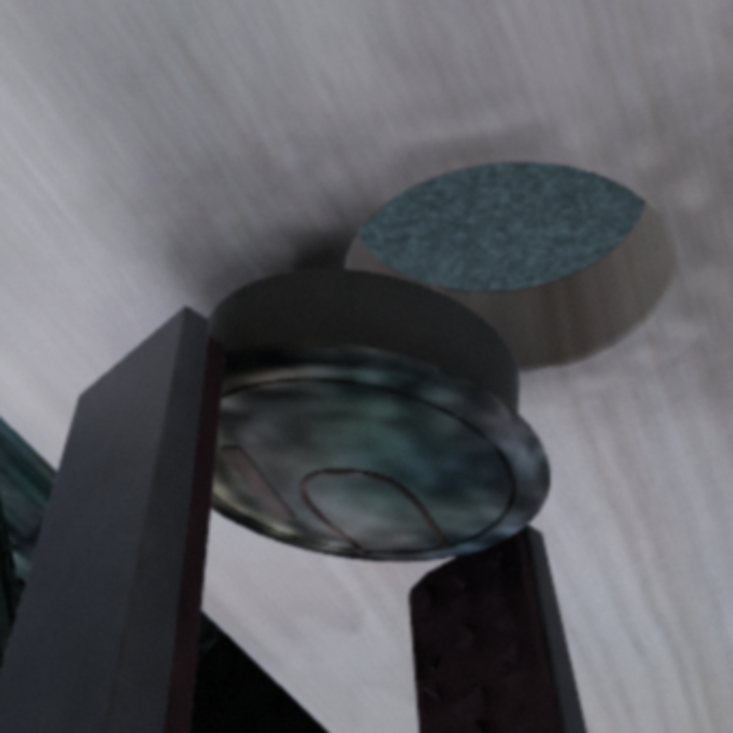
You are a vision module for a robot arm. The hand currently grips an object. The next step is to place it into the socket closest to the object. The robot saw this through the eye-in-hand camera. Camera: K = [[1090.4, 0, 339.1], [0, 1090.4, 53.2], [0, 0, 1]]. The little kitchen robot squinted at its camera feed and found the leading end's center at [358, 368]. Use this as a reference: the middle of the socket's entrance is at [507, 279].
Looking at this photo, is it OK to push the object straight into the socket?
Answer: Not yet. Swing the object's back end 8 degrees right, pivoting on its leading end. Move the object 21 mm right and 4 mm towards the camera. Then push it straight in.
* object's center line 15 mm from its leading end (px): [341, 474]
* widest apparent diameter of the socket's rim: 331 px
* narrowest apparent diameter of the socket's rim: 208 px
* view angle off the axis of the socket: 52 degrees
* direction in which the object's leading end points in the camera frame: [0.14, -0.65, 0.75]
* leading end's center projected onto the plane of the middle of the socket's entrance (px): [357, 304]
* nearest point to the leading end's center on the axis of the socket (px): [515, 343]
